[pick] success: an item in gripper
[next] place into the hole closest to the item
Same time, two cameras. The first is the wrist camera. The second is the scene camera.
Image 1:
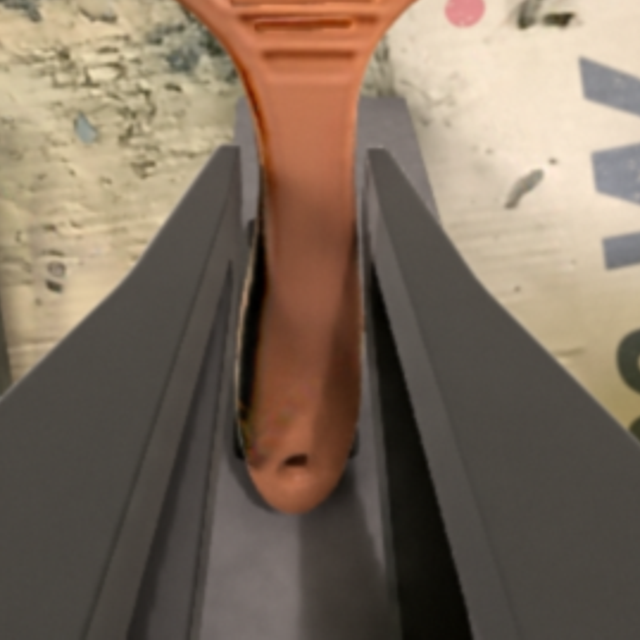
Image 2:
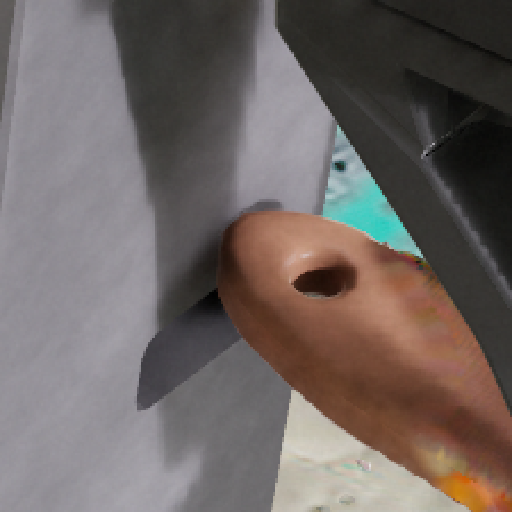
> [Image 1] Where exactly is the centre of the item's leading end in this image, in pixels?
[296, 496]
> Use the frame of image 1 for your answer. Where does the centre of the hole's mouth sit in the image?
[295, 430]
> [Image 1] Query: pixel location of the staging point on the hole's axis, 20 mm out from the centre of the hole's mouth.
[297, 349]
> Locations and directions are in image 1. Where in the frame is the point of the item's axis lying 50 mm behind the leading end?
[299, 259]
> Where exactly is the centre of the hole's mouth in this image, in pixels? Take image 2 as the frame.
[212, 325]
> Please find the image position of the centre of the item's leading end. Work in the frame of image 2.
[229, 239]
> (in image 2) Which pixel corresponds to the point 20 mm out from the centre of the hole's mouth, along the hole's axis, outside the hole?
[368, 425]
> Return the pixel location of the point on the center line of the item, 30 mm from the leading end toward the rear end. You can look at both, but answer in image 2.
[467, 395]
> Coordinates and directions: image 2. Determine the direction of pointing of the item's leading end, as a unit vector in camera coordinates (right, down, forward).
[-0.79, -0.52, 0.33]
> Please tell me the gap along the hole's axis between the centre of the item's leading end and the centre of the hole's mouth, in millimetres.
0 mm
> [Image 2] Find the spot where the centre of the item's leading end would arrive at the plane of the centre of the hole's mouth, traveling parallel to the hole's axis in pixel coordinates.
[227, 238]
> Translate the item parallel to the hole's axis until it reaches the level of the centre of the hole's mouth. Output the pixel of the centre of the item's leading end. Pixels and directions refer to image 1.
[296, 497]
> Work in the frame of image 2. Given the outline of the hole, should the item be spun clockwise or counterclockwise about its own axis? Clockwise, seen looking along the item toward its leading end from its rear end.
clockwise
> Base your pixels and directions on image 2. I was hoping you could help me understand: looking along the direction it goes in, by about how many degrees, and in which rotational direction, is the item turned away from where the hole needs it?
5° counterclockwise
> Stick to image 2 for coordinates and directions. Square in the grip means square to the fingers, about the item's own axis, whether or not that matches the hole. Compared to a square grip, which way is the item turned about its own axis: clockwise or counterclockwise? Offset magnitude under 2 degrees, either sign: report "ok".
counterclockwise
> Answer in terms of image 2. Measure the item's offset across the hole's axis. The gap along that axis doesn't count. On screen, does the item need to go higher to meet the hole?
No
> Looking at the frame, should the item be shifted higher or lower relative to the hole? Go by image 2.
Lower
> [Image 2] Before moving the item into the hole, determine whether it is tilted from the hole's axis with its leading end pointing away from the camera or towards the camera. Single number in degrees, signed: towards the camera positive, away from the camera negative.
1
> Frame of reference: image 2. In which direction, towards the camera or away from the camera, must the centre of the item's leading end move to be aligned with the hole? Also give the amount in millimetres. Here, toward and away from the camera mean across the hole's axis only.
away, 9 mm
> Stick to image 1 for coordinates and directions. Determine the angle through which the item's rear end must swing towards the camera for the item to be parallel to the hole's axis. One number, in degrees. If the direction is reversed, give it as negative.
1
